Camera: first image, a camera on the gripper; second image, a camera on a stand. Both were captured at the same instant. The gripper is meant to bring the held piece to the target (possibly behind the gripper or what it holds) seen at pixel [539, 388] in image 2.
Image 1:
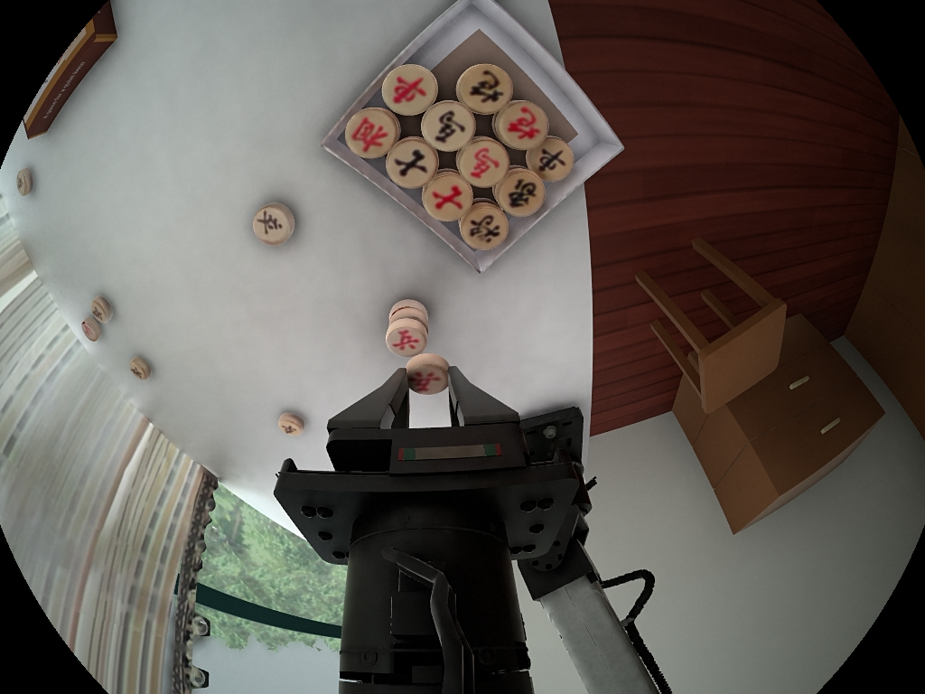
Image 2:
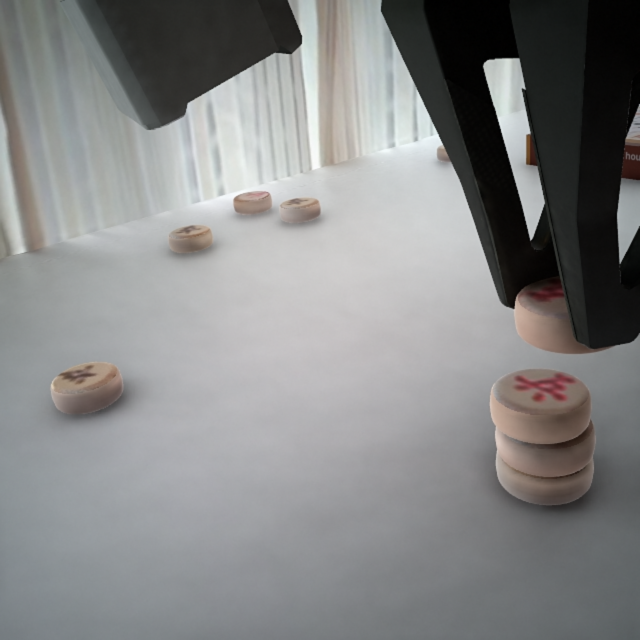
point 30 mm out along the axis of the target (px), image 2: (540, 286)
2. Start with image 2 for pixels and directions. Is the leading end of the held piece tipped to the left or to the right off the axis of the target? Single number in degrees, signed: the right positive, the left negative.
+1
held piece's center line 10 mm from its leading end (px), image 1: (428, 381)
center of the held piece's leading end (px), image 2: (571, 331)
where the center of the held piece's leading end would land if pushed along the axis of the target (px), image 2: (569, 412)
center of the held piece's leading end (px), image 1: (427, 368)
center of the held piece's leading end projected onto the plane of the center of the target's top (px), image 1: (427, 343)
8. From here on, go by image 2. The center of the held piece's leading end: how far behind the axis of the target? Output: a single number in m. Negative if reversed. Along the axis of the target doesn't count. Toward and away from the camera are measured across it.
-0.0112
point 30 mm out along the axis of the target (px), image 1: (404, 376)
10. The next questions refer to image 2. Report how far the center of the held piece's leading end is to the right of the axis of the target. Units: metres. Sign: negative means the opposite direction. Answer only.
+0.0075
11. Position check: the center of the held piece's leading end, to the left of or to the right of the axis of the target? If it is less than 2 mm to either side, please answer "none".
right
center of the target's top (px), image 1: (406, 343)
